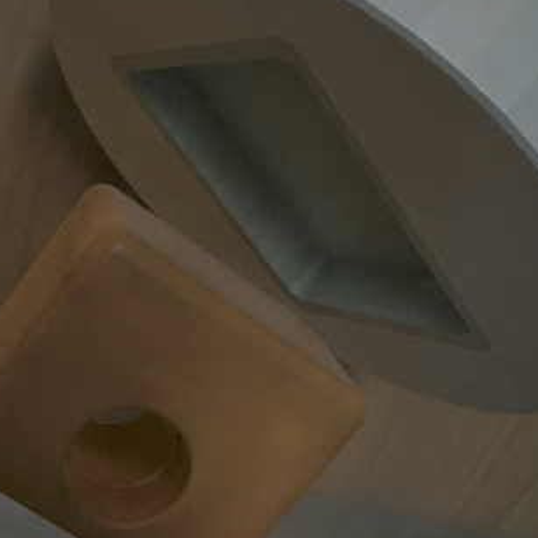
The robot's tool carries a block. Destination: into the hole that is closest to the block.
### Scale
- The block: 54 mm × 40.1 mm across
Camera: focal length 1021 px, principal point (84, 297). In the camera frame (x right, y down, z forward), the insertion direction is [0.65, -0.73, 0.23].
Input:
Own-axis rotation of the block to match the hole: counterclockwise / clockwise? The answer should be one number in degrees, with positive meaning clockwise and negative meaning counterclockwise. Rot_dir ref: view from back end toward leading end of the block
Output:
+14
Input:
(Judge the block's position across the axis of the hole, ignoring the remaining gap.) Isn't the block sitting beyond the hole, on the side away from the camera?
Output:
Yes
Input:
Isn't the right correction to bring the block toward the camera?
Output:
Yes
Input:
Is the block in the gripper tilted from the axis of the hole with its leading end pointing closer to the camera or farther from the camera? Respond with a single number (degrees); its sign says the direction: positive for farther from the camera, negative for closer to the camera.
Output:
-27
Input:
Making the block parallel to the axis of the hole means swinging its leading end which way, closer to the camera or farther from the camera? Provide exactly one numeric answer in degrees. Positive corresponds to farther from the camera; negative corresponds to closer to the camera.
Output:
+27
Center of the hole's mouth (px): (292, 199)
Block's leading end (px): (229, 283)
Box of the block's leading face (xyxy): [101, 175, 378, 407]
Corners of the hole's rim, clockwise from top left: (122, 72), (288, 55), (475, 338), (295, 298)
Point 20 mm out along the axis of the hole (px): (218, 286)
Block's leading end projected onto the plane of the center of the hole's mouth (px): (281, 221)
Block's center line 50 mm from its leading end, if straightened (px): (39, 507)
